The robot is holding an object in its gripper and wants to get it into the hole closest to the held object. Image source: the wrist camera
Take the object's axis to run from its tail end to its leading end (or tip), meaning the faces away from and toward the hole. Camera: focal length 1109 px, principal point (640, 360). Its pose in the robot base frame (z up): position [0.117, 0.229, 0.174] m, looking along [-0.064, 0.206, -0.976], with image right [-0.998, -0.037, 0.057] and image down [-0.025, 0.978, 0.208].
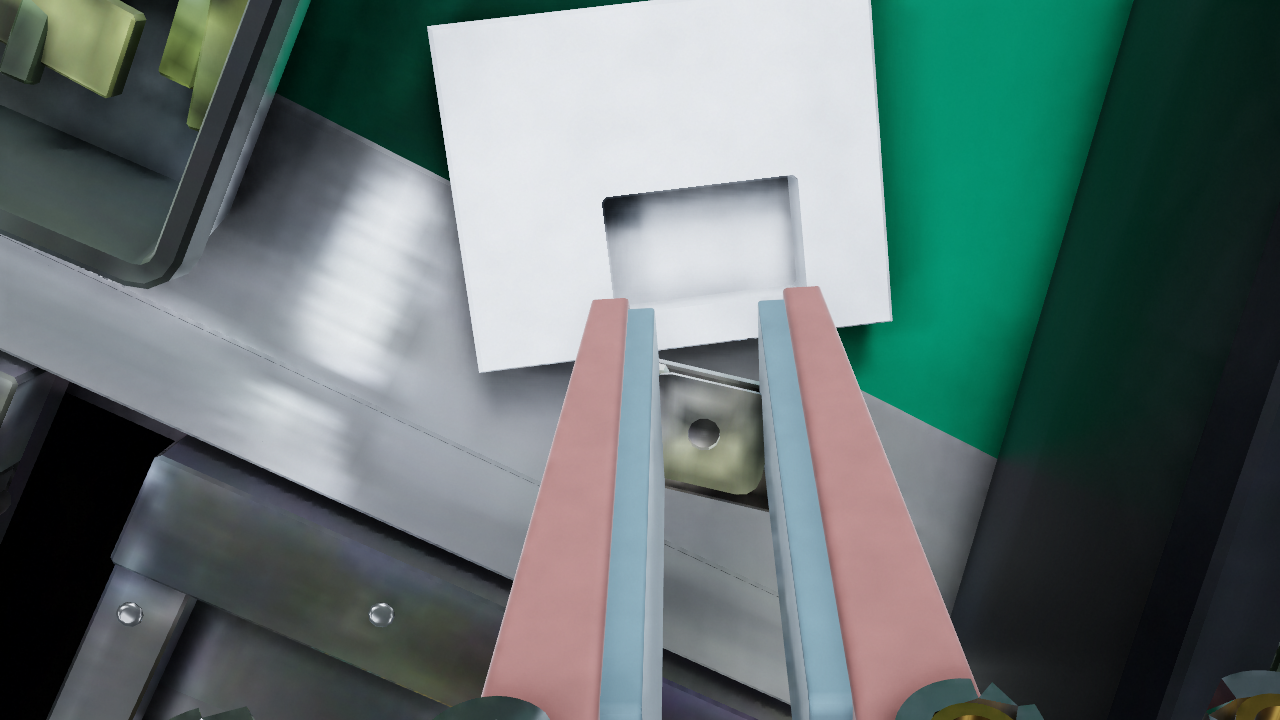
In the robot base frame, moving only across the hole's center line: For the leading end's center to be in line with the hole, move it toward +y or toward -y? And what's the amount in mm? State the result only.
-y, 21.1 mm
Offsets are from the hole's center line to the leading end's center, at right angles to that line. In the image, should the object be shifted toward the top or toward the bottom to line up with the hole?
Toward the top
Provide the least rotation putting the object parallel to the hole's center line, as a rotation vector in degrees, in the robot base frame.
[-7, -7, 0]
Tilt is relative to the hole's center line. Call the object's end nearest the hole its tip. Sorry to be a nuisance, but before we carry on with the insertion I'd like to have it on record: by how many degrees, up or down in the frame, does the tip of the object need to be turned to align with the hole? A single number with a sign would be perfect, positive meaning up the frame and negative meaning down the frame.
+7°
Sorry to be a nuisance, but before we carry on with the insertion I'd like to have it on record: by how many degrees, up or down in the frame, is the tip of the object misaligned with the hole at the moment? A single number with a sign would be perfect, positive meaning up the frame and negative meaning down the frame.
-7°
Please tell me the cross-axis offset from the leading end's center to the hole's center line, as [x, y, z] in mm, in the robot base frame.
[-3.2, -21.1, 0.0]
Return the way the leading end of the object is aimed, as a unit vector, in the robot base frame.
[-0.12, 0.11, -0.99]
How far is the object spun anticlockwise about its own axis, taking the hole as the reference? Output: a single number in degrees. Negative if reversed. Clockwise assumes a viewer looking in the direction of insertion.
-19
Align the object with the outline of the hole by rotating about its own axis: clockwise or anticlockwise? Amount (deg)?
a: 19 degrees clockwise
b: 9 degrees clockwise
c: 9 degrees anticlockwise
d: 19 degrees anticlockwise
d
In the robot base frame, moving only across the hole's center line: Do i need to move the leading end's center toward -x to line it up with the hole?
yes
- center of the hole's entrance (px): (705, 245)
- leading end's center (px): (693, 427)
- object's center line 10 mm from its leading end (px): (692, 439)
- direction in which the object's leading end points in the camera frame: [0.06, -0.09, 0.99]
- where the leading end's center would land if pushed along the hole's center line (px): (677, 385)
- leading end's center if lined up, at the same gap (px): (727, 265)
